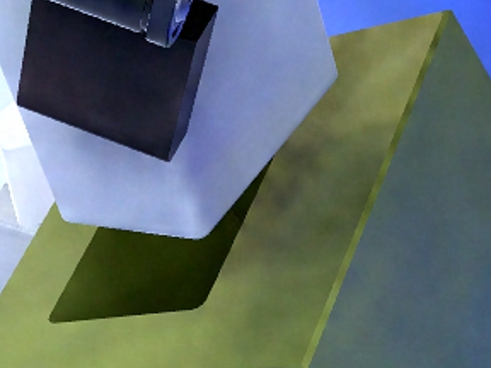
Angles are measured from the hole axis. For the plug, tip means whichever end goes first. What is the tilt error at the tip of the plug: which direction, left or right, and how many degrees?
Left, 15°
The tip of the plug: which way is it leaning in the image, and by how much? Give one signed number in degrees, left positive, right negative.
15°
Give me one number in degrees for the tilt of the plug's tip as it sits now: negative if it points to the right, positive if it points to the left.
+15°
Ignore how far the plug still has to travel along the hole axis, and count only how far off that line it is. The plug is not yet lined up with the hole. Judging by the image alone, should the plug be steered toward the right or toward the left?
Toward the left
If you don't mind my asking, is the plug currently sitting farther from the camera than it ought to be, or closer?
closer
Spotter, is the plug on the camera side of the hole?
Yes
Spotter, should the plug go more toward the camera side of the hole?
No
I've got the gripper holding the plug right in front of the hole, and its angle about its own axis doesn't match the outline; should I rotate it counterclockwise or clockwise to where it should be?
Rotate it 6° counterclockwise.
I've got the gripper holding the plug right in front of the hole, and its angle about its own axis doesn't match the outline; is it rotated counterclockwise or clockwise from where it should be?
It's rotated 6° clockwise from where it should be.
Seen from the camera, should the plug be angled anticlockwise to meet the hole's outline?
Yes
